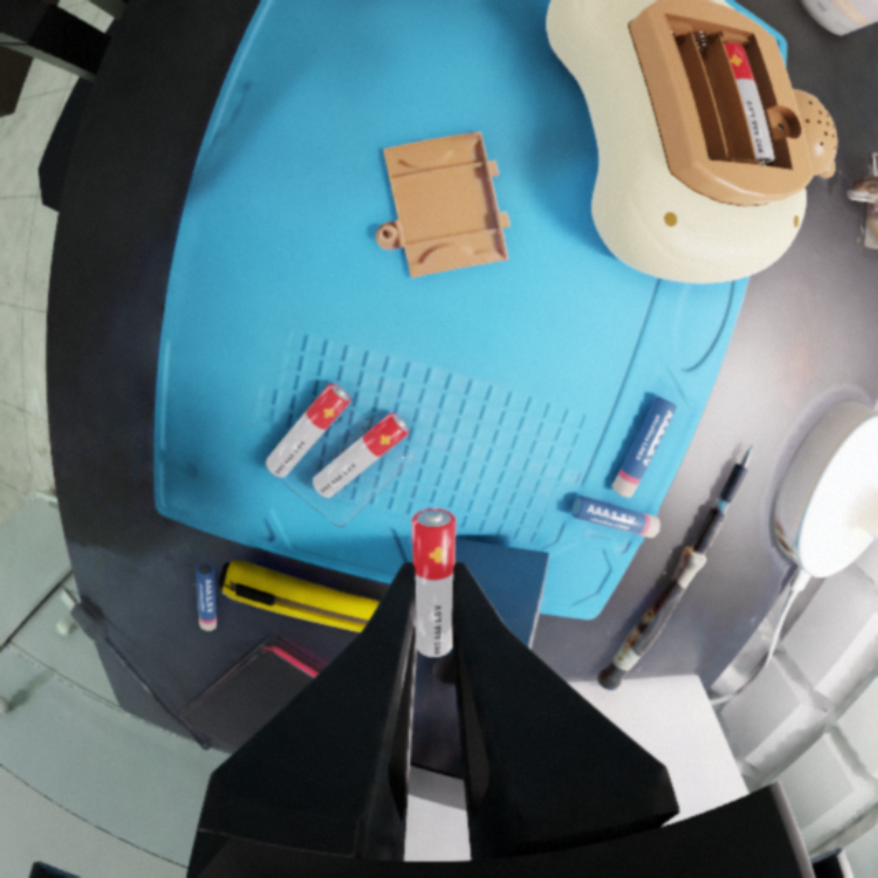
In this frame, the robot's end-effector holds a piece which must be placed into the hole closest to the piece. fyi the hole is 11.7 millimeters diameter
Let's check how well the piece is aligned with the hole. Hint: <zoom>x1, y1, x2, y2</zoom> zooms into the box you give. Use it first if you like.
<zoom>320, 530, 520, 730</zoom>
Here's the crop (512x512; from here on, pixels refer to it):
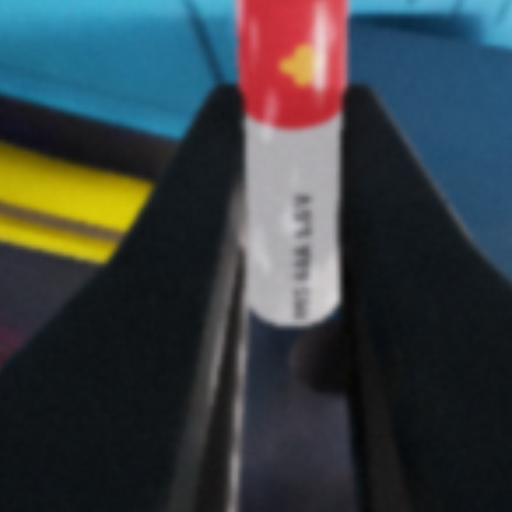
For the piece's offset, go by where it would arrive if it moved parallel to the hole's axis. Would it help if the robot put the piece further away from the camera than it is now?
No
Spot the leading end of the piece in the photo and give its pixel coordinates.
x=293, y=296
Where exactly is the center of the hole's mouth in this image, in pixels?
x=341, y=357
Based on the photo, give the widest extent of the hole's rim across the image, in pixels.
103 px
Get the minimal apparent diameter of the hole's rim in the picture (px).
76 px
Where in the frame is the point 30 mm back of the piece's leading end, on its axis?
x=292, y=84
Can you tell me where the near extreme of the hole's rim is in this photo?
x=342, y=396
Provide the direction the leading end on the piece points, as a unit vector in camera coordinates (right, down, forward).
[0.00, 0.95, 0.33]
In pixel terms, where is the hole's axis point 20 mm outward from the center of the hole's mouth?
x=342, y=237
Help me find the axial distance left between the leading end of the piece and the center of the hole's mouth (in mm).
6.8 mm
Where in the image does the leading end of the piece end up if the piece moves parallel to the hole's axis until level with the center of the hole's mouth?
x=294, y=334
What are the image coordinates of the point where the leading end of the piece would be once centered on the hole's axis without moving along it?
x=341, y=319
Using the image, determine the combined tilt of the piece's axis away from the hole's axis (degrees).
1.6°
